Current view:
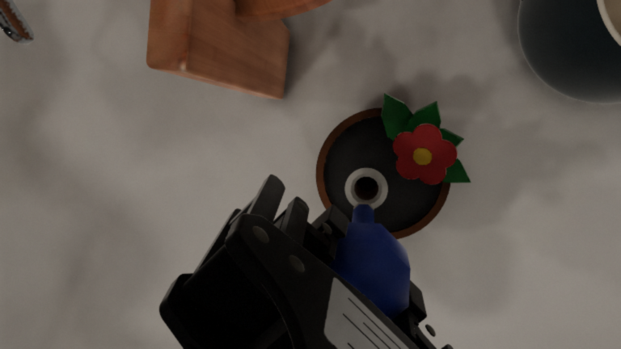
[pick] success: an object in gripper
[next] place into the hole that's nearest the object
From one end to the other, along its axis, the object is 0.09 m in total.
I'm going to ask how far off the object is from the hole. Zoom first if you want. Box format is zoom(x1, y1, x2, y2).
zoom(320, 170, 420, 270)
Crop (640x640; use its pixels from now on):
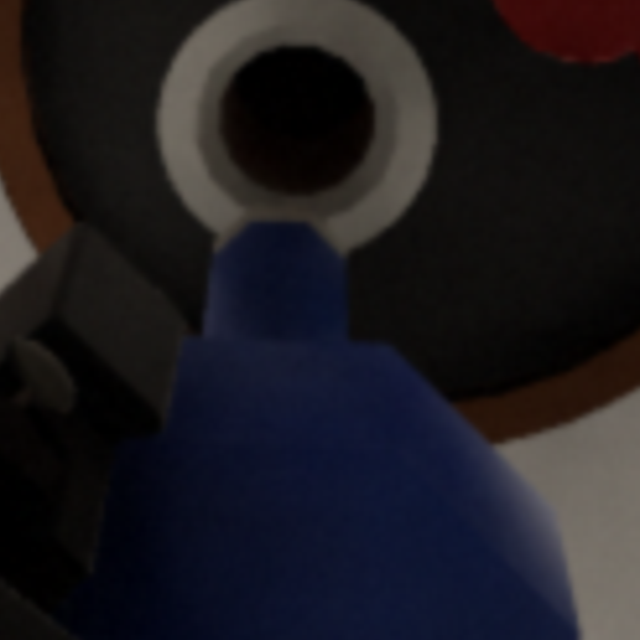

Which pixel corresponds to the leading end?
[279, 256]

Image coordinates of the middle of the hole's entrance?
[296, 124]

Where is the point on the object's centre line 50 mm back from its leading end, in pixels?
[267, 499]

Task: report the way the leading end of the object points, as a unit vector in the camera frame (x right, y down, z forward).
[0.13, -0.23, 0.97]

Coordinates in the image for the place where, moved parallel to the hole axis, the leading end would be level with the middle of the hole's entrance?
[281, 242]

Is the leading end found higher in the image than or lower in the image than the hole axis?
Lower

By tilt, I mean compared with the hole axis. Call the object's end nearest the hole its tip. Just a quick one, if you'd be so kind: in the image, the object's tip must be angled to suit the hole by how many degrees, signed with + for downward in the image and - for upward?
+7°

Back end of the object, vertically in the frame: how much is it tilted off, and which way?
7°, down
